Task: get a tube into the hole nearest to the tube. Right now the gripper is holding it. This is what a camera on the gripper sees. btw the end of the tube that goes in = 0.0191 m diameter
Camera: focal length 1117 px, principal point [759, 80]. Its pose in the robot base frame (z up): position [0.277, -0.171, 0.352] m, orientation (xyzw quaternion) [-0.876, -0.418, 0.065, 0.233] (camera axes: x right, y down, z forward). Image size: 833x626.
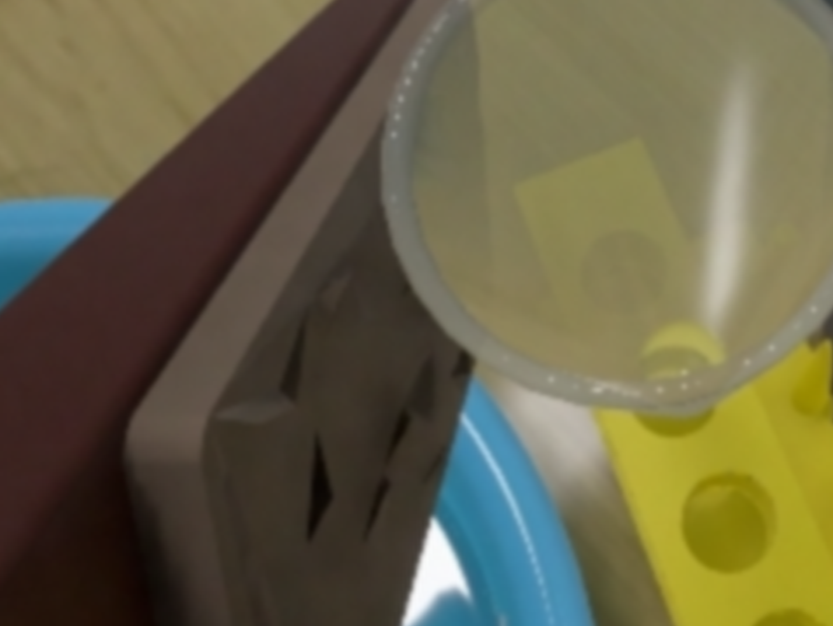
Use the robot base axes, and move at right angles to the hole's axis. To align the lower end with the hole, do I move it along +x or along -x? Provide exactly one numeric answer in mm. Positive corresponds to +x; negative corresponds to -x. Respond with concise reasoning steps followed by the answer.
Move right ≈ -1.7 mm, along [0.64, 0.76, 0.00]
Move down in the image ≈ -2.6 mm, along [0.76, -0.64, 0.00]
x: -1.7 × 0.64 + -2.6 × 0.76 = -3.1 mm
=> -3.1
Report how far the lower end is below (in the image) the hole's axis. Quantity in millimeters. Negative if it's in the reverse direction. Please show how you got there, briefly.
Lower end at [684, 368], hole at [674, 390]
Gap along the axis ≈ 32.9 mm
Pushed straight in, it lands at [681, 401]
Its miss has a component of 11.0 px down in the image
Scale that way ≈ 4.31 px/mm
Offset = 11.0 / 4.31 = 2.6 mm
=> 2.6
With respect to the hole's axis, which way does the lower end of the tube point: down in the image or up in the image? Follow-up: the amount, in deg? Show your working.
Lower end at [684, 368]
50 mm back along its center line: [680, 355]
If it were straight, that would be at [690, 299]
The difference has a component of 54.9 px down in the image
At about 5.87 px/mm, that's 54.9 / 5.87 = 9.4 mm
Its back end leans asin(9.4 / 50) = 11° that way, so its lower end points up in the image
=> 11 degrees up
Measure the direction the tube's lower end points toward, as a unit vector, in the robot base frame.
[-0.13, 0.14, -0.98]
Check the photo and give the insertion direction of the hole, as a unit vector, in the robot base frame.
[0.00, 0.00, -1.00]
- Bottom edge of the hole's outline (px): [672, 438]
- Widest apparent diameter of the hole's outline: 94 px
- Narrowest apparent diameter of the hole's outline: 91 px
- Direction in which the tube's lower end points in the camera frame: [-0.05, 0.29, 0.96]
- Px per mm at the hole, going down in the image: 4.3
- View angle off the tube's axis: 2 degrees
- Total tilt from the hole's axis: 11 degrees
